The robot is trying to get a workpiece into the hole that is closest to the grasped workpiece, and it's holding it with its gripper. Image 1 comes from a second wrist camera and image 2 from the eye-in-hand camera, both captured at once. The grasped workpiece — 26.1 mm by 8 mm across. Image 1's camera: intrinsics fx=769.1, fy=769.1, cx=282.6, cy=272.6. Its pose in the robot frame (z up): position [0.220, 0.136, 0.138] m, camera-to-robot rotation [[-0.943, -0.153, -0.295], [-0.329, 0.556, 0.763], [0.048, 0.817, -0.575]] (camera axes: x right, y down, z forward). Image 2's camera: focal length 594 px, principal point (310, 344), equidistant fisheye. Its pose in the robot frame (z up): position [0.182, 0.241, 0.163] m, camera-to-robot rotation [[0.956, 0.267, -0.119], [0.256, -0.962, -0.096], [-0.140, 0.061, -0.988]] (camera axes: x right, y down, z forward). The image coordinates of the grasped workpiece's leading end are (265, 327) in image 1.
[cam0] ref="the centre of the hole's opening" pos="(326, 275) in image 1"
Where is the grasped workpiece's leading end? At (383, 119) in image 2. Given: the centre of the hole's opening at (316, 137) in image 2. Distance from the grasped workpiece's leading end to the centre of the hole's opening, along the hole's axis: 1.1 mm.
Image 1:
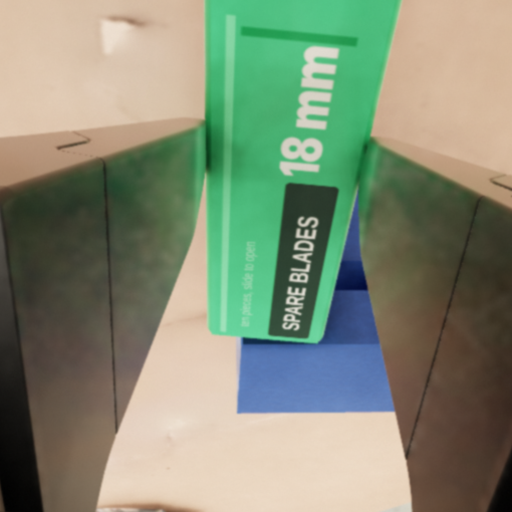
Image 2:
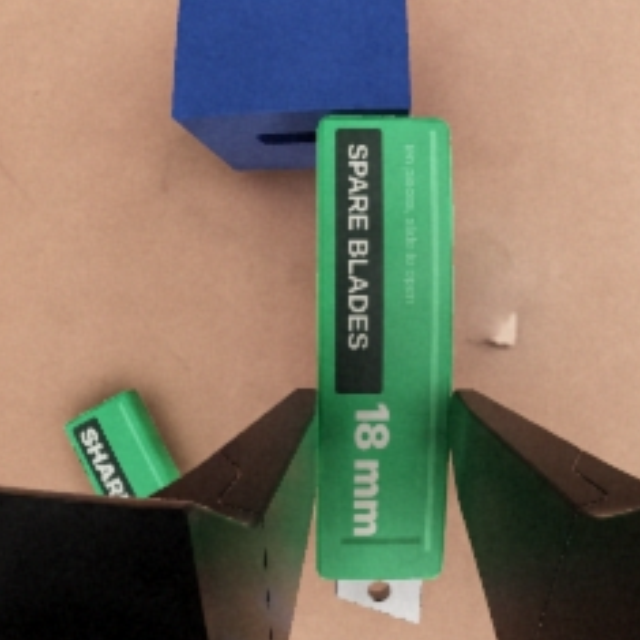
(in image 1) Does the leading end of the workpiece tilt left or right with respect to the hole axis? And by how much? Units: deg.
0°
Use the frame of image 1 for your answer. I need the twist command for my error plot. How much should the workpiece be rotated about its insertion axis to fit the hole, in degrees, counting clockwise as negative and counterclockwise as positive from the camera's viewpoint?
6°
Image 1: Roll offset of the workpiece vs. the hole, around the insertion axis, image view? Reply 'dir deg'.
cw 6
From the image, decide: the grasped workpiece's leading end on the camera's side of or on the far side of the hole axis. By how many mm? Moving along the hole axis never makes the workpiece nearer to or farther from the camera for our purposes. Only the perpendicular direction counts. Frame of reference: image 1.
Camera's side, 17.9 mm
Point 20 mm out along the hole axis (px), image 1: (337, 222)
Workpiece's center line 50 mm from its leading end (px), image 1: (281, 179)
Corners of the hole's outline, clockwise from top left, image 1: (270, 260), (379, 261), (383, 290), (271, 290)
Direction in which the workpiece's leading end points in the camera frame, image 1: [-0.08, 0.57, 0.82]
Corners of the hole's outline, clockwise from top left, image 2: (254, 134), (375, 130), (376, 141), (262, 144)
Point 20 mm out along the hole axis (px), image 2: (316, 223)
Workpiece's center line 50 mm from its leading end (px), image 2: (384, 372)
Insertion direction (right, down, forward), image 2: [0.00, -1.00, -0.06]
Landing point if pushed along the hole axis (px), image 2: (383, 114)
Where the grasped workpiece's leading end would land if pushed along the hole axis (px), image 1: (265, 329)
